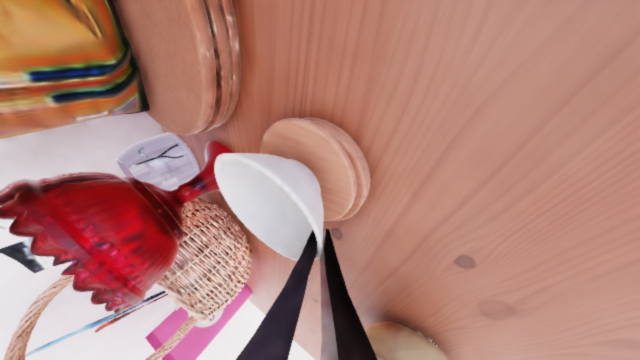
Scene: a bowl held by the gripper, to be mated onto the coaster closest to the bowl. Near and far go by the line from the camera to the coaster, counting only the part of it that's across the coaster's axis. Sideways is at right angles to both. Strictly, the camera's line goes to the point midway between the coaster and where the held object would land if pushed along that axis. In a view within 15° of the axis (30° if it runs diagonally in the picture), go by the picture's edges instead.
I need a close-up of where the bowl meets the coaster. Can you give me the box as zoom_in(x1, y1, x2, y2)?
zoom_in(190, 60, 370, 240)
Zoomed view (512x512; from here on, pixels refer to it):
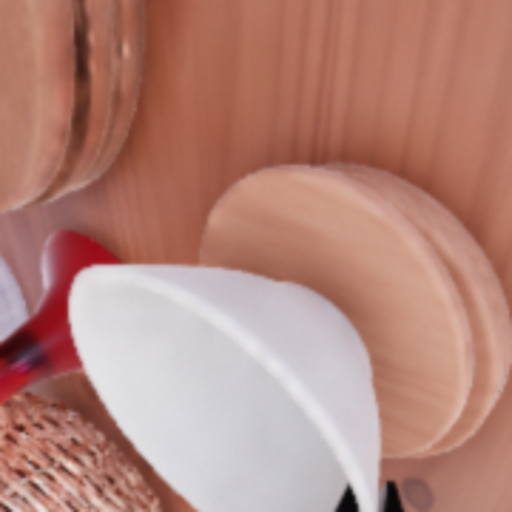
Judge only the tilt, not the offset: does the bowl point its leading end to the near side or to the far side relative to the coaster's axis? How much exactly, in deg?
4 deg to the near side
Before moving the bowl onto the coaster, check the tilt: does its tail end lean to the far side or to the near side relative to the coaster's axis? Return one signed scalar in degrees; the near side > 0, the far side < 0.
-4
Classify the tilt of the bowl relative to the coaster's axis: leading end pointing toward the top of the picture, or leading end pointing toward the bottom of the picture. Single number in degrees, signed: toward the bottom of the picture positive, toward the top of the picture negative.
-3
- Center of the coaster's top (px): (315, 333)
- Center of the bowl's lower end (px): (309, 345)
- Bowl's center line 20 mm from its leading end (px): (260, 391)
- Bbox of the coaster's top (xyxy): [197, 172, 465, 459]
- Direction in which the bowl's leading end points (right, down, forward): [0.53, -0.56, 0.64]
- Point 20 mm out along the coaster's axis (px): (267, 372)
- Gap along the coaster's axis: 3.3 mm
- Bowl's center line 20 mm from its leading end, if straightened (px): (259, 386)
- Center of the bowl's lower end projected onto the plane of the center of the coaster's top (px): (316, 339)
